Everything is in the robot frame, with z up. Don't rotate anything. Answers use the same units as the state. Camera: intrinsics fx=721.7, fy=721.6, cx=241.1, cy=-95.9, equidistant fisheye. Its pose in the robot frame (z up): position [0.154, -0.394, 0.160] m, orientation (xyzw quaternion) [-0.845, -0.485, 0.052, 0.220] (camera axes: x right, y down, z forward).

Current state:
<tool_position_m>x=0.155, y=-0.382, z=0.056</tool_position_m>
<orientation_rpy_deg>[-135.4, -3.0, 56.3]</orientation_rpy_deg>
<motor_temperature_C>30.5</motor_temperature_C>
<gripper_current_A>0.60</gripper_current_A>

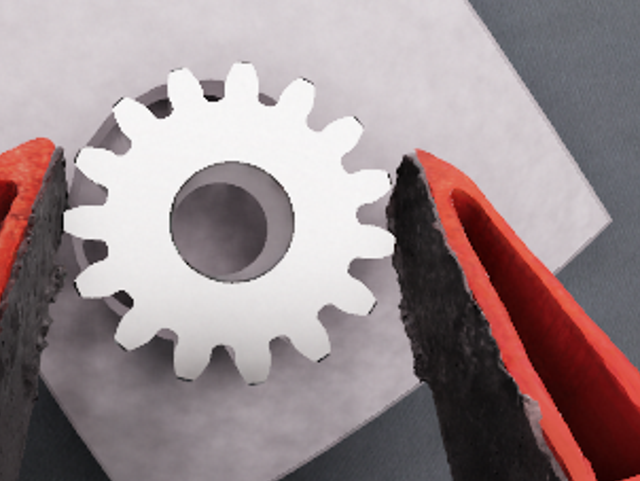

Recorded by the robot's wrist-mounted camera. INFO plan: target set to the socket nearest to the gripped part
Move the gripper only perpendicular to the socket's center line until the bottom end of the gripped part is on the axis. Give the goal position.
x=0.152, y=-0.382, z=0.056
